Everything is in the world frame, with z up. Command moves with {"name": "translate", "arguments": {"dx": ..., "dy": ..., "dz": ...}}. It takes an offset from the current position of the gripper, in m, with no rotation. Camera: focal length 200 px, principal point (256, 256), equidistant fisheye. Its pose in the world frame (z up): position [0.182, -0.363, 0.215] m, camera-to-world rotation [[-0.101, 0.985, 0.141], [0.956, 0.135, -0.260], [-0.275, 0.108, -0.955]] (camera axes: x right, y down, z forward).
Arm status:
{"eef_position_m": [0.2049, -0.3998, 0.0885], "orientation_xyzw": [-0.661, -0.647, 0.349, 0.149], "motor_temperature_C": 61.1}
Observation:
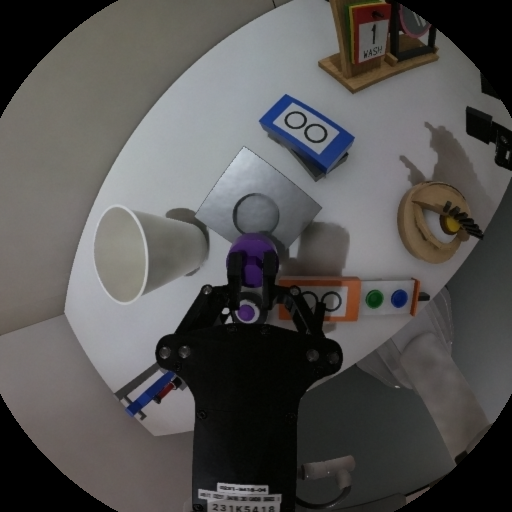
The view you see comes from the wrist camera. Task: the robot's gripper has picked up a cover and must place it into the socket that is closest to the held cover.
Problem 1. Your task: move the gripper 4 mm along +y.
{"name": "translate", "arguments": {"dx": 0.0000, "dy": 0.0040, "dz": 0.0000}}
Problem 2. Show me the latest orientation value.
[-0.661, -0.647, 0.349, 0.149]
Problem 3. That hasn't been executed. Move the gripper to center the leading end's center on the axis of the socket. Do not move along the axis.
{"name": "translate", "arguments": {"dx": -0.0253, "dy": 0.0011, "dz": 0.0066}}
